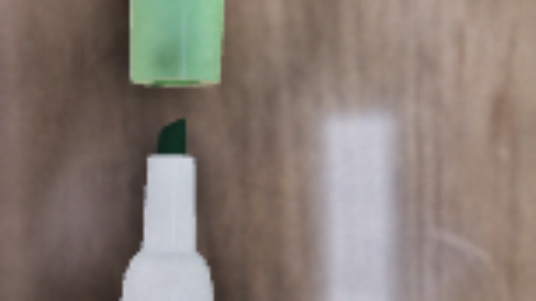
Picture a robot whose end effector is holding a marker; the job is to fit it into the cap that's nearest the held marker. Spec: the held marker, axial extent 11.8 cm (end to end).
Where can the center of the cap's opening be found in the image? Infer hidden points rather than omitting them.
(175, 82)
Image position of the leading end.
(176, 118)
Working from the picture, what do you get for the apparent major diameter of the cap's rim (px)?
54
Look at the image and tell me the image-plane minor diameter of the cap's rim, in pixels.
4
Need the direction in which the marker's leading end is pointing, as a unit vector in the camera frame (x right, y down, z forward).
[0.03, -1.00, -0.08]
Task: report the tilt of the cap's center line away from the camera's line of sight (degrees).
85.4
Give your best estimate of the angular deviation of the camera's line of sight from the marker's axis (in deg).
86.9
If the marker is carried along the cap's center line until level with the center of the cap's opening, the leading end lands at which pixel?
(177, 81)
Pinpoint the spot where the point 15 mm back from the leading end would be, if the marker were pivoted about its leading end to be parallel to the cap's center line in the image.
(175, 203)
